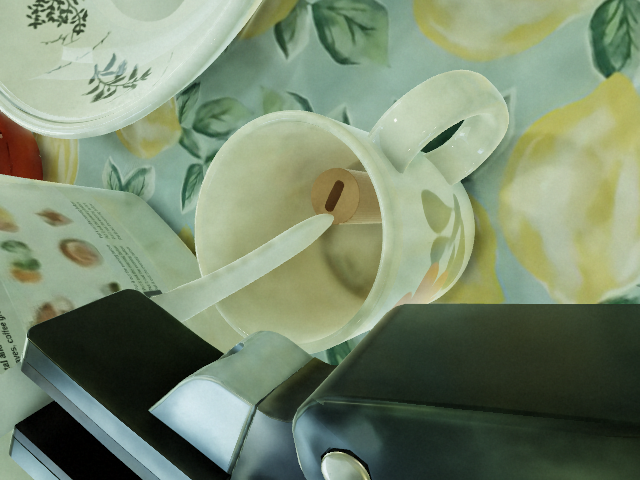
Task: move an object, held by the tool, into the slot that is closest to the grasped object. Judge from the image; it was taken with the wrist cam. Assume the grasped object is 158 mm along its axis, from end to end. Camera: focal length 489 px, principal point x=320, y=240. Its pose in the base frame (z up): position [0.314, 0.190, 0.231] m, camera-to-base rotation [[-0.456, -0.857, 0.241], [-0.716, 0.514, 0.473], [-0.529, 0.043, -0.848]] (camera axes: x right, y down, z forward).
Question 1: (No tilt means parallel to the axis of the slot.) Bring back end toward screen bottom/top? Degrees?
Toward screen top, 12°

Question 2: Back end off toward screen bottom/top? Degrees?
Toward screen bottom, 12°

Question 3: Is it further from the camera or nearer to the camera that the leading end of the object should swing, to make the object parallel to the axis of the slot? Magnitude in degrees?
8 degrees nearer

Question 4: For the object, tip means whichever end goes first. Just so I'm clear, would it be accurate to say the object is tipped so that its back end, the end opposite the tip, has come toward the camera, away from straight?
Yes

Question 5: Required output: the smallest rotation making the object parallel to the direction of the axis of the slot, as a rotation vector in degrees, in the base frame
[0, 15, 0]

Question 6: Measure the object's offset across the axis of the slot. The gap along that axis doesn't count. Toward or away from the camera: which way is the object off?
Toward the camera

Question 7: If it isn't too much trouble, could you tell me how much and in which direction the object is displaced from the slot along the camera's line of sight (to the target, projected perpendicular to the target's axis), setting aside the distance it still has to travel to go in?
4.2 mm toward the camera

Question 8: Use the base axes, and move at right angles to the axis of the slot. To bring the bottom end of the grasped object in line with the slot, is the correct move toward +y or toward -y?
-y

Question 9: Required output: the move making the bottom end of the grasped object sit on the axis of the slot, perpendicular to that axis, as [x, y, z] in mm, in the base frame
[9.8, -1.6, 0.0]
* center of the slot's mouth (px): x=334, y=196
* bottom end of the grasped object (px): x=331, y=218
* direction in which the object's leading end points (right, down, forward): [0.39, -0.26, 0.88]
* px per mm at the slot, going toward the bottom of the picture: 2.4
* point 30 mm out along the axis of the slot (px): x=292, y=193
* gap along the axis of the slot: 8.7 mm
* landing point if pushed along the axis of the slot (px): x=342, y=218
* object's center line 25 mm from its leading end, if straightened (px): x=295, y=219
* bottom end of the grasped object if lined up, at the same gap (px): x=323, y=195
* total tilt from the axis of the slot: 15 degrees
